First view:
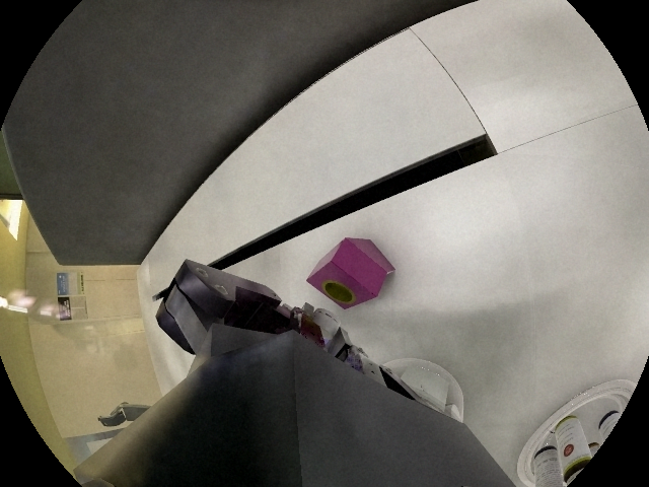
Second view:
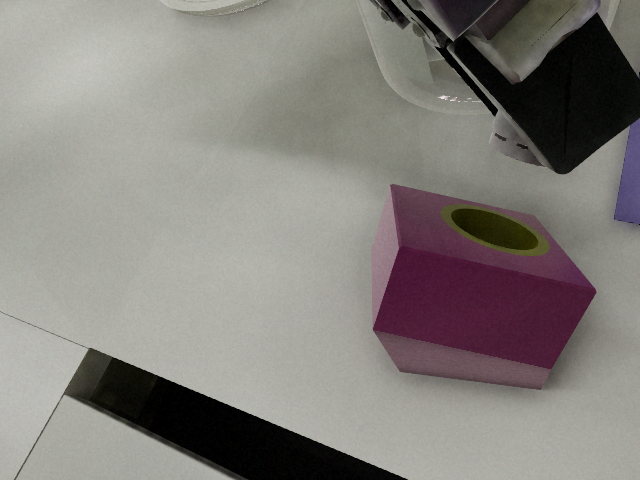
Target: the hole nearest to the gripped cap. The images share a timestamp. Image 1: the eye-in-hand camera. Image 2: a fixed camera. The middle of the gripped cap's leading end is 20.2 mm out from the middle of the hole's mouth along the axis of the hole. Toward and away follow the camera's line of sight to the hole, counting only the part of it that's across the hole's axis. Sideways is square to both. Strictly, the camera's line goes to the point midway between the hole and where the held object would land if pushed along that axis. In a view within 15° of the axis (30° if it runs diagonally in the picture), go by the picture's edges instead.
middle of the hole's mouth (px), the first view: (338, 292)
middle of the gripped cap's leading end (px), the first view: (327, 316)
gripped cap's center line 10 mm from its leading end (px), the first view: (321, 327)
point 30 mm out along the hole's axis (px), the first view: (320, 325)
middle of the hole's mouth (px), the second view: (493, 227)
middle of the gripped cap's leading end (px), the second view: (530, 154)
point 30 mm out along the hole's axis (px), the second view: (541, 115)
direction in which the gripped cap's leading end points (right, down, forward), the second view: [-0.18, 0.86, 0.48]
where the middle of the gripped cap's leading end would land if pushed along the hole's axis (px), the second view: (499, 225)
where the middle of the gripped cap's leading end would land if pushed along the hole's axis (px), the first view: (339, 295)
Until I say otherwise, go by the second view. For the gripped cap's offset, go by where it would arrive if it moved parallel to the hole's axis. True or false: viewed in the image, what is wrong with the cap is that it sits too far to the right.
True
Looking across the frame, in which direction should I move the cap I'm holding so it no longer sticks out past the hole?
To the left.
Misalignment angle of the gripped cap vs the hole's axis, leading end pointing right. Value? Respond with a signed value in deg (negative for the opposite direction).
1
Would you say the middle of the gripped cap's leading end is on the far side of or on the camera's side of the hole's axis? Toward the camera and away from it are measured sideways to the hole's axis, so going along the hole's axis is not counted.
far side
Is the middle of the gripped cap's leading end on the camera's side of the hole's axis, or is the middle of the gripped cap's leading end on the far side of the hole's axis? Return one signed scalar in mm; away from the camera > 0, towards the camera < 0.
3.2
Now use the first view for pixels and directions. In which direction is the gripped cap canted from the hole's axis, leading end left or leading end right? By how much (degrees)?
right, 1 deg
